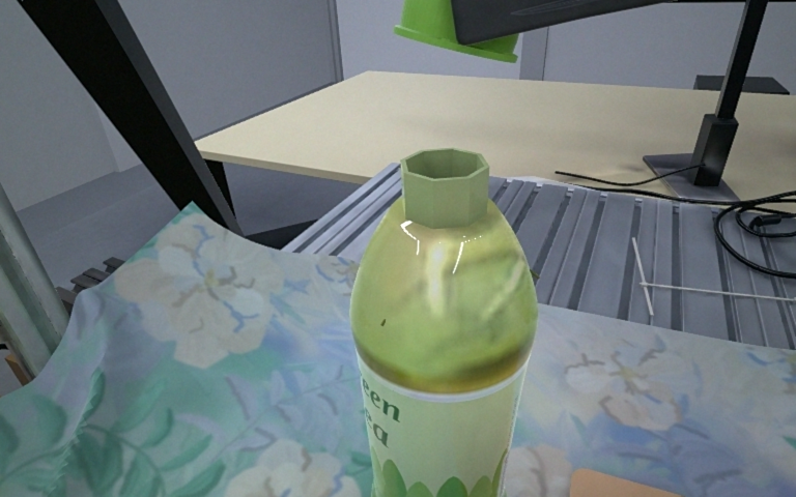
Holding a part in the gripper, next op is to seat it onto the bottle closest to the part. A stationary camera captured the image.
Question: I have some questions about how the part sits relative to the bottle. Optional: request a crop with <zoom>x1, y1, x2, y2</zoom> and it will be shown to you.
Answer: <zoom>320, 0, 590, 270</zoom>
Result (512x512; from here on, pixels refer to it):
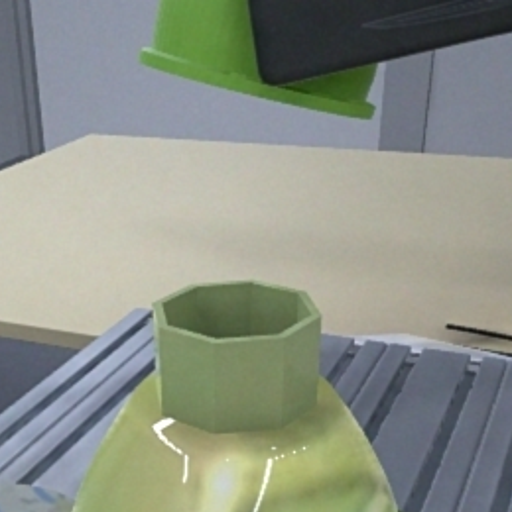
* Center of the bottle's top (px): [234, 308]
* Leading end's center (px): [254, 89]
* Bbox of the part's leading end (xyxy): [137, 60, 372, 119]
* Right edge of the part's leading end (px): [371, 118]
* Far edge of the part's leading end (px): [251, 82]
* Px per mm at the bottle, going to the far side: 2.4
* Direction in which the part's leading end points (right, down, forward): [-0.21, 0.87, 0.44]
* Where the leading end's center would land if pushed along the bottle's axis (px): [251, 306]
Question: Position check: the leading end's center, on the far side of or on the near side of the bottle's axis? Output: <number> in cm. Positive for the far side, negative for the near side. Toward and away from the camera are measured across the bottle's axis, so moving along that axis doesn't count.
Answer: 0.1
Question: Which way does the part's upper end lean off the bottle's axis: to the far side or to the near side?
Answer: Far side
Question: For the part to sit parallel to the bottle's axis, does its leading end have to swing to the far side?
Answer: Yes
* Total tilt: 16°
